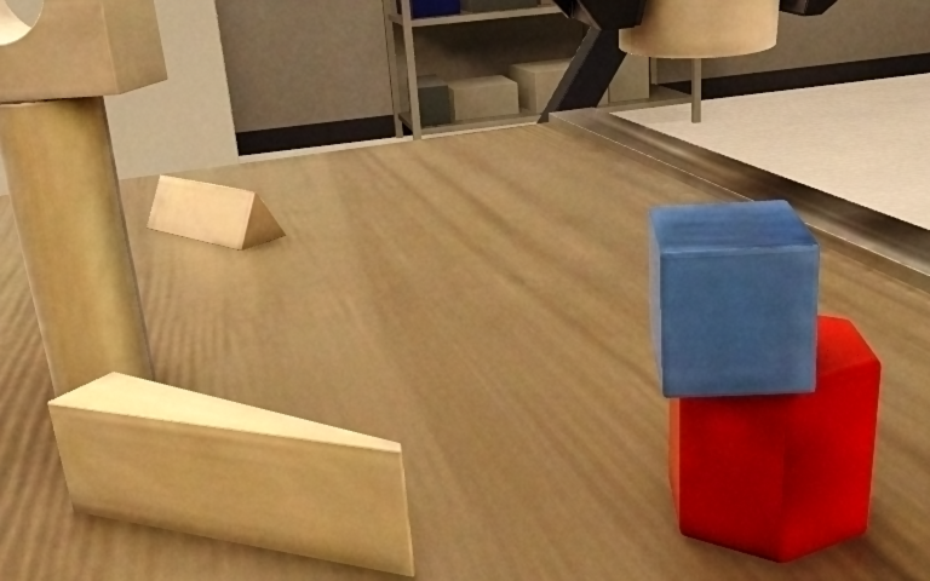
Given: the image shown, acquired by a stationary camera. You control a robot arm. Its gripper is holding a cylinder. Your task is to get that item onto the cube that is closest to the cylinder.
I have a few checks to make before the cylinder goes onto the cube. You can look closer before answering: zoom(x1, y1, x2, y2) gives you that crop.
zoom(470, 0, 920, 450)
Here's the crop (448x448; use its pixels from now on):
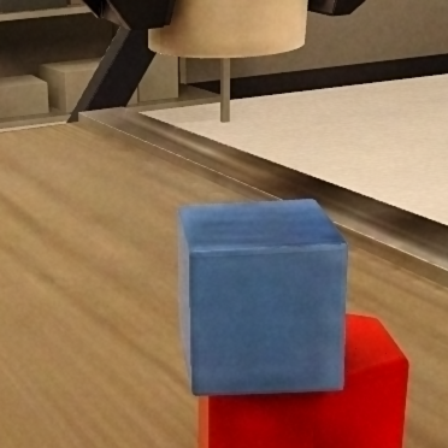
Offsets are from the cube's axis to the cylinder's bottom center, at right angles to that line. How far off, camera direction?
11 mm too far from the camera.
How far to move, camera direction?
11 mm toward the camera.
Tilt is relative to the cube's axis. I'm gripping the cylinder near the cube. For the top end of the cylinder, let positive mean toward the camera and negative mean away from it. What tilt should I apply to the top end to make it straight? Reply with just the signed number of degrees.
-2.3
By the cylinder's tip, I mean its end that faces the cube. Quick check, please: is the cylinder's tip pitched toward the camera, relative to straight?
No
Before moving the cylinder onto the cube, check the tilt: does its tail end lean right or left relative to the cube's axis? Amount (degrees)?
1.6 deg right
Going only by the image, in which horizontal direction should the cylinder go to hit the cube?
Rightward
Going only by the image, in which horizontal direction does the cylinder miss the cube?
Leftward
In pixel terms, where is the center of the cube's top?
(257, 221)
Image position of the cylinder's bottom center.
(224, 44)
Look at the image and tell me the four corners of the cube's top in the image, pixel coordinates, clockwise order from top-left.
(175, 203), (316, 197), (354, 242), (189, 250)
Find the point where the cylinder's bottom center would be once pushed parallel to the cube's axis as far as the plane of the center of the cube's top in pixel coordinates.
(224, 205)
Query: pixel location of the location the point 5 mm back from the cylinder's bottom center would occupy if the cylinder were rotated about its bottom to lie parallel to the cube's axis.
(224, 17)
